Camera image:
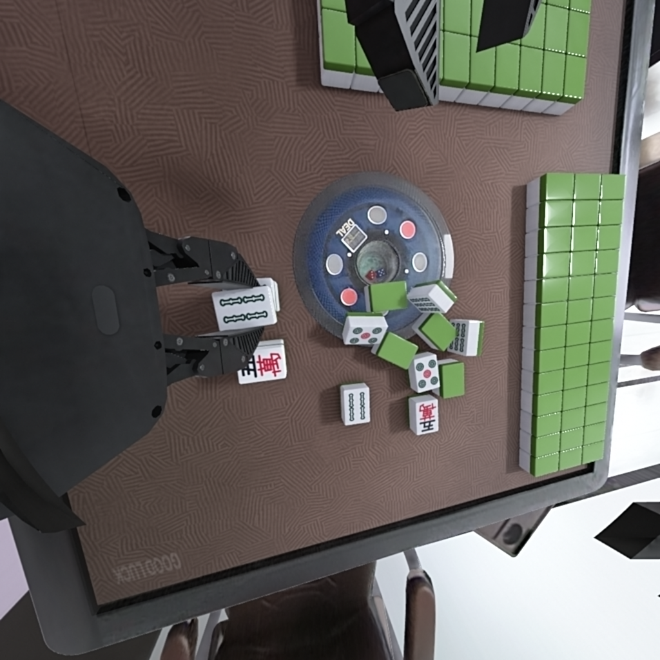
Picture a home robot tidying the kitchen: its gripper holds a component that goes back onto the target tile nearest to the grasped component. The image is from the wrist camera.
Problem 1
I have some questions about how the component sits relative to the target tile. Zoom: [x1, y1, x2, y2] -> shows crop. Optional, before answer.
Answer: [200, 240, 310, 350]
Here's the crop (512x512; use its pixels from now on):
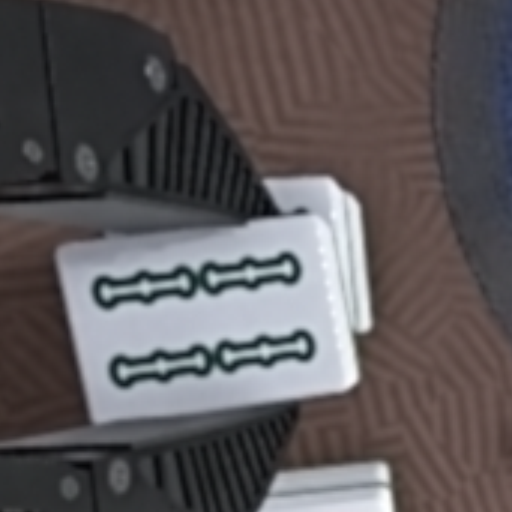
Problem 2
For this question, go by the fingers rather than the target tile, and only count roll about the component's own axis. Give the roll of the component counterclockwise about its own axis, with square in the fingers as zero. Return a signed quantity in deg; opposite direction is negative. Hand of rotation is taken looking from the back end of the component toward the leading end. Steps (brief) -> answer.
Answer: Across its leading end, its midline runs from [218, 238] to [249, 399]
Square in the fingers, that would run from [227, 238] to [241, 400]
So it's rolled about 6° counterclockwise
Answer: 6
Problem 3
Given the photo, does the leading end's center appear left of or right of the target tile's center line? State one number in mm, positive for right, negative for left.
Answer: 1.7
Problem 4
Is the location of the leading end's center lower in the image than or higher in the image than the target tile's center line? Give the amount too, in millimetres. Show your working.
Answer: Leading end at [234, 320], target tile at [226, 261]
Gap along the axis ≈ 2.6 mm
Pushed straight on, it lands at [236, 320]
Its miss has a component of 58.6 px down in the image
Scale that way ≈ 4.52 px/mm
Offset = 58.6 / 4.52 = 13.0 mm
Answer: Lower, 13.0 mm
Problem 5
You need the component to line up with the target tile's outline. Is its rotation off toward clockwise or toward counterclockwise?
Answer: It's off toward counterclockwise.
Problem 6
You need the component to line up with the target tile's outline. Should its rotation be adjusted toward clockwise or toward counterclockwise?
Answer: It should be adjusted toward clockwise.
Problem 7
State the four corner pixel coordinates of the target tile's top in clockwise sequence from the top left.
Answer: [96, 183], [334, 175], [348, 335], [116, 349]
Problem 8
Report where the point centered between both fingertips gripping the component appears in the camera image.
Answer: [232, 321]
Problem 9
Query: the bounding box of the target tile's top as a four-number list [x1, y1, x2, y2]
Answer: [96, 175, 348, 349]
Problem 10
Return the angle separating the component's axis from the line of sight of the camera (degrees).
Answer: 12°
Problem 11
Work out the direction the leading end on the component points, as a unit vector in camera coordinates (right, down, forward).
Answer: [-0.17, -0.10, 0.98]
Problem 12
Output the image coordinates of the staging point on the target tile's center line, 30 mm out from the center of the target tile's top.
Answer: [189, 251]
